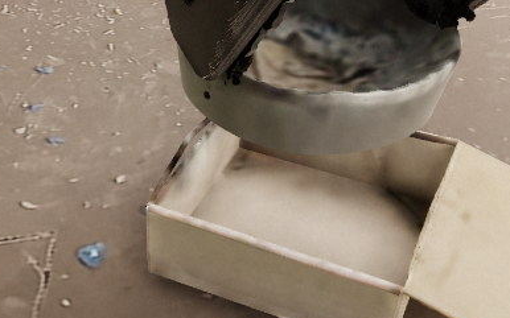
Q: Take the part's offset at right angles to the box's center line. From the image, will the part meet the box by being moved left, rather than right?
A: No

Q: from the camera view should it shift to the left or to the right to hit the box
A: to the right
